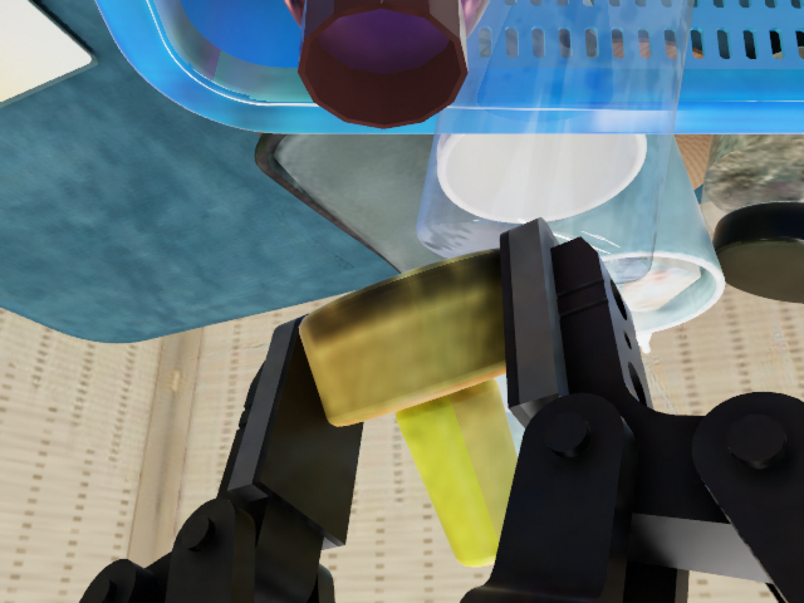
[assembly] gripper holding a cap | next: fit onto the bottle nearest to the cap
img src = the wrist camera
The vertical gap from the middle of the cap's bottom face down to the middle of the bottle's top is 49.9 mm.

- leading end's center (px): [407, 286]
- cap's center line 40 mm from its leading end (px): [483, 506]
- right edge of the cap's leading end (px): [515, 249]
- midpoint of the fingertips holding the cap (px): [425, 328]
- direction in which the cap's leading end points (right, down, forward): [-0.32, -0.94, 0.10]
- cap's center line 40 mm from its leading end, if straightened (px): [410, 521]
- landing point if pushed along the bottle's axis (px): [404, 73]

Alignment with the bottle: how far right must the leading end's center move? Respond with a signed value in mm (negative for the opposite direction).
-4.5

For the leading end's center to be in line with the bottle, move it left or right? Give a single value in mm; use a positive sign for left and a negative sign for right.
+4.5

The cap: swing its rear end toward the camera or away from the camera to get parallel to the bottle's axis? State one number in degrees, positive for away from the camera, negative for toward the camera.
-20

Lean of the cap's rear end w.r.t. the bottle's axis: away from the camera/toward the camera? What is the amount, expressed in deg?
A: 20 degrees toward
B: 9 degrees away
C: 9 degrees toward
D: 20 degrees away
D

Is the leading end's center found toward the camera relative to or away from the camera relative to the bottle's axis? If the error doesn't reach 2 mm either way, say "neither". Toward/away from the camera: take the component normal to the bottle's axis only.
neither

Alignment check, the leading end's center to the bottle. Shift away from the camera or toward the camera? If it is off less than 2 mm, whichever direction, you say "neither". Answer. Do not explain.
neither

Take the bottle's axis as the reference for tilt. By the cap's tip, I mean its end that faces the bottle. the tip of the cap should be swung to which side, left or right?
right
